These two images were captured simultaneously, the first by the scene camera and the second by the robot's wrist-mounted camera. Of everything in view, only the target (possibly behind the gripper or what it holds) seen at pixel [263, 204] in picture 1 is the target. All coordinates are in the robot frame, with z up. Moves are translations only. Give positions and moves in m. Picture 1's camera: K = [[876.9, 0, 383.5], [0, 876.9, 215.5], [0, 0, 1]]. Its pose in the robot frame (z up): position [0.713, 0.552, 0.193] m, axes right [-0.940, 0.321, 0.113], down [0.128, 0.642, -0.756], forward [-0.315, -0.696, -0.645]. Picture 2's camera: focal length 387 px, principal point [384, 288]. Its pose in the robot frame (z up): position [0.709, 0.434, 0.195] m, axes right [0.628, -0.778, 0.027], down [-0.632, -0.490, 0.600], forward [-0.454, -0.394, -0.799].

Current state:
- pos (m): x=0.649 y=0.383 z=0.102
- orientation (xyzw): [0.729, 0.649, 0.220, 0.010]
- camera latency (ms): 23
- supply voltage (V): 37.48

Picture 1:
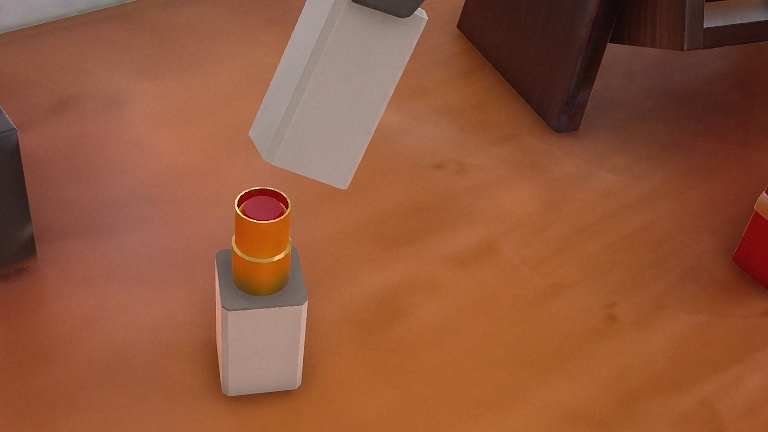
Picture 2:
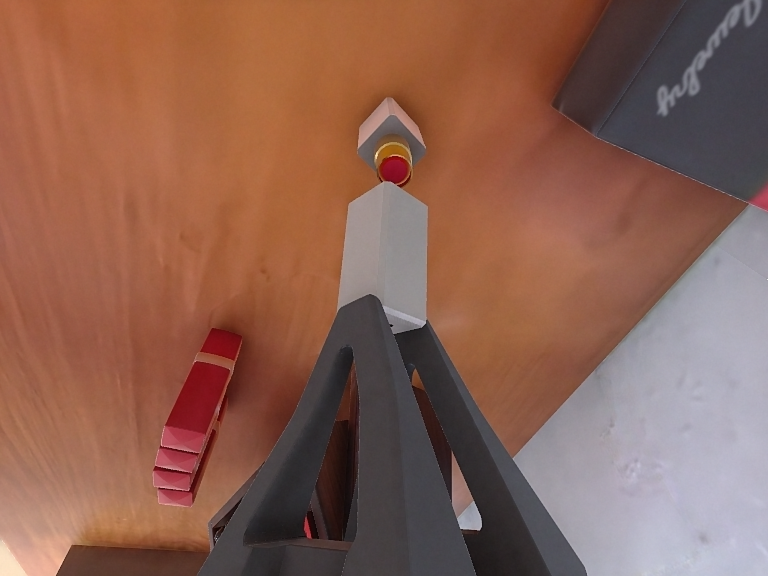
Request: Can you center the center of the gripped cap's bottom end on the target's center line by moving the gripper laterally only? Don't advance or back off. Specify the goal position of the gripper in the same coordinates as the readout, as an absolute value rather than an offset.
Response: x=0.658 y=0.387 z=0.102
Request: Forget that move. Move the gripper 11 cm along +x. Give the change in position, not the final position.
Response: x=0.110 y=0.000 z=0.000
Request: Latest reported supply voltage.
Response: 37.48 V
